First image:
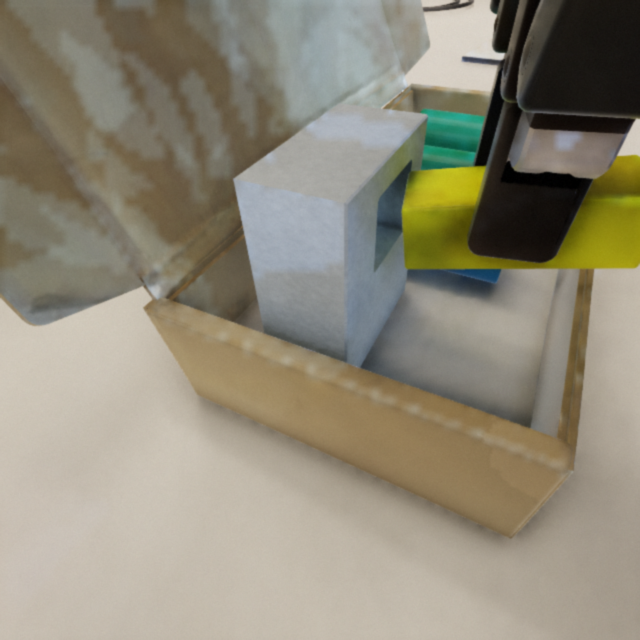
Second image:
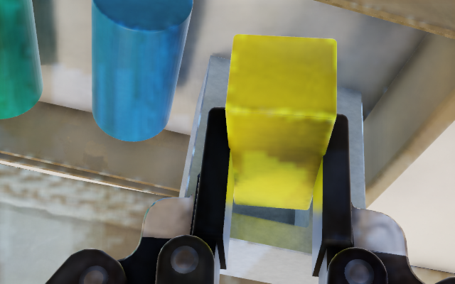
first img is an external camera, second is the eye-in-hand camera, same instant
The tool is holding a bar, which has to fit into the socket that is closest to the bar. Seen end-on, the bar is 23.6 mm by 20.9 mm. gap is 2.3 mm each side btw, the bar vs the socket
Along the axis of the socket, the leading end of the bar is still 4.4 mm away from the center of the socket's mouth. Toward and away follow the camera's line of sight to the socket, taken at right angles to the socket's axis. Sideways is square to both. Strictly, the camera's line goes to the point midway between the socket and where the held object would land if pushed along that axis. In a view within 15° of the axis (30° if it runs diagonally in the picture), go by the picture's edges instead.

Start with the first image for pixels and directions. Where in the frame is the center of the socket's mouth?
(393, 216)

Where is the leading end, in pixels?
(406, 220)

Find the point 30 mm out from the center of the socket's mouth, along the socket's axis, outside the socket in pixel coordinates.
(493, 238)

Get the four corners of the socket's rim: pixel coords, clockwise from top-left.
(412, 157), (404, 229), (373, 274), (378, 199)

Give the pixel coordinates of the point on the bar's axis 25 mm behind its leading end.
(494, 216)

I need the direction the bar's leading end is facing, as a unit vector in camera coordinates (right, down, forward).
[-0.95, -0.03, 0.30]

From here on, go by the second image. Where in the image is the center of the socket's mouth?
(269, 184)

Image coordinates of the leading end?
(273, 177)

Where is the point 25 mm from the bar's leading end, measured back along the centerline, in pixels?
(276, 143)

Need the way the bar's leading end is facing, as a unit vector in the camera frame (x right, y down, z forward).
[0.04, 0.44, 0.90]

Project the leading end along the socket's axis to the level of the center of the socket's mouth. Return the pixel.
(269, 183)

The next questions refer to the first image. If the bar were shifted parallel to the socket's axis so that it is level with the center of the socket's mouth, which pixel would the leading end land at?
(392, 217)

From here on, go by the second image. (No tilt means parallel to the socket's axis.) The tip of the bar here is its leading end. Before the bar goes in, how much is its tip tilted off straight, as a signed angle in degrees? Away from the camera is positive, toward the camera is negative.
+13.2°

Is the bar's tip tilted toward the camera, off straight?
No.

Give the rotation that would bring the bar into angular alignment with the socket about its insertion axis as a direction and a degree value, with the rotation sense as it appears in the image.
clockwise 1.9 deg

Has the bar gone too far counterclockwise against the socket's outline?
Yes

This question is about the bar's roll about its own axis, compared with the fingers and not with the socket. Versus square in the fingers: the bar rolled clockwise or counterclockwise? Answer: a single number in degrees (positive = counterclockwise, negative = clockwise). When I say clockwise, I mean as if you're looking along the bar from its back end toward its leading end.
-0.2

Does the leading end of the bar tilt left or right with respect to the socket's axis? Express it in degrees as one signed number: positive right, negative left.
9.6

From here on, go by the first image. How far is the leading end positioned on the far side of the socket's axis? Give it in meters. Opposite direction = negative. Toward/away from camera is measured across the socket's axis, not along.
0.0001

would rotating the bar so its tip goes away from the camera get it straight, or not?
yes

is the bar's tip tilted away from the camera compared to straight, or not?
no
